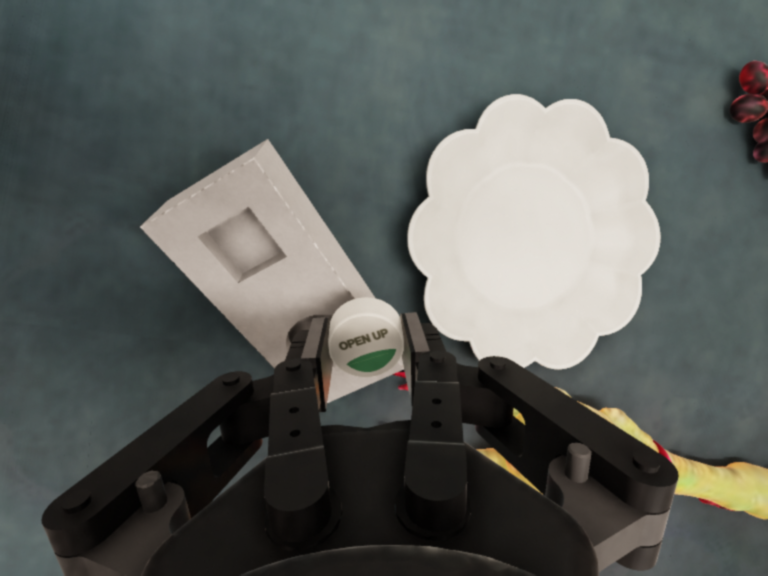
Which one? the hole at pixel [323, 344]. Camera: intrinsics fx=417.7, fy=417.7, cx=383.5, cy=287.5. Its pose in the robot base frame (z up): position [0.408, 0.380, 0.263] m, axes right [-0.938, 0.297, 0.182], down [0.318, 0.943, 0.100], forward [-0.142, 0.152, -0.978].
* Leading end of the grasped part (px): [365, 329]
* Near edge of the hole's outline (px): [323, 314]
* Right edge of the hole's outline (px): [361, 345]
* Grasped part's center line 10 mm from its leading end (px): [366, 342]
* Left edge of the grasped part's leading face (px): [329, 328]
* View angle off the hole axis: 39.9 deg
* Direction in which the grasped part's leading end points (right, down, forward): [-0.05, -0.43, 0.90]
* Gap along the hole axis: 1.80 cm
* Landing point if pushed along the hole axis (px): [364, 306]
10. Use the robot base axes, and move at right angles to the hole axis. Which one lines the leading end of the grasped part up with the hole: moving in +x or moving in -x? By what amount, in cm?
2.42 cm +x
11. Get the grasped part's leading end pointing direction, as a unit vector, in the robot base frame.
[-0.22, -0.28, -0.93]
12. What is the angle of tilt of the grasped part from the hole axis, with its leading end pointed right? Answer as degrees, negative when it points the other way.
1.2
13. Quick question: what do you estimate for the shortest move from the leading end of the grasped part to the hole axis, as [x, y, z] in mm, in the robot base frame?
[24.2, 14.1, -12.4]
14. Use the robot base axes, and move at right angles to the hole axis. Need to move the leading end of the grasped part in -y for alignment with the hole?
No
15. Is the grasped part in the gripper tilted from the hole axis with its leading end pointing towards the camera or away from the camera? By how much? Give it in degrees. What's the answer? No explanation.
6.7 deg away
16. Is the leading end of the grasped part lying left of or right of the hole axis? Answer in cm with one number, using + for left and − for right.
-1.91
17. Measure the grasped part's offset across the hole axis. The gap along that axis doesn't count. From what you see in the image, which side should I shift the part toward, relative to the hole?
The left
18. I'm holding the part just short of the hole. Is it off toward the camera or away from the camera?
It's off toward the camera.
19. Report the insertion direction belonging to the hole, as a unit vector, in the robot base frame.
[-0.23, -0.39, -0.89]
